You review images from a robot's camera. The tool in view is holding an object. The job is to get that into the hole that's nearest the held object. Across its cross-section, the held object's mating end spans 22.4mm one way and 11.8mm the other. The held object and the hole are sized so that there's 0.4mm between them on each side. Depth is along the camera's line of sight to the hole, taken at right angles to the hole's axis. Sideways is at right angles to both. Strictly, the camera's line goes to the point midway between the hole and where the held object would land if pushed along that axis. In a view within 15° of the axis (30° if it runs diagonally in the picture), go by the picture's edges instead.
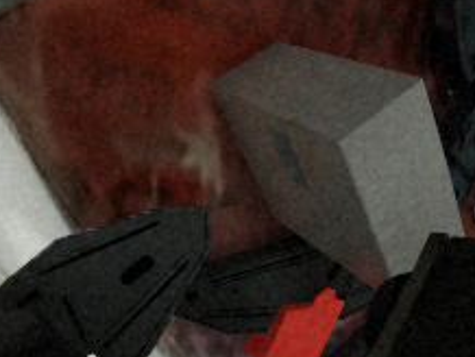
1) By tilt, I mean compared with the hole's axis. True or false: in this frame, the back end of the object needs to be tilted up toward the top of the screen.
True
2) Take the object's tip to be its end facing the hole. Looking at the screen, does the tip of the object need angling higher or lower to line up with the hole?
Lower
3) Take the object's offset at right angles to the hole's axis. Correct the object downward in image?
Yes
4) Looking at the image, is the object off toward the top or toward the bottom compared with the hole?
It's off toward the top of the image.
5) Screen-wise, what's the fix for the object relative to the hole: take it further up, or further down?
Take it further down on the screen.
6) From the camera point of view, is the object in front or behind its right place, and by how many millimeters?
Behind, 4.4 mm
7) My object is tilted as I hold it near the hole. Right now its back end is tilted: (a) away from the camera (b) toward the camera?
b
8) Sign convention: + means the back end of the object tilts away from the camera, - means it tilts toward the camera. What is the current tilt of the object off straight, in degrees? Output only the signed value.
-8
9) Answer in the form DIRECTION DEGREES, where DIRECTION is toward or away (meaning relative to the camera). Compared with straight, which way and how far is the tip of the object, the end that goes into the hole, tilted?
away 8
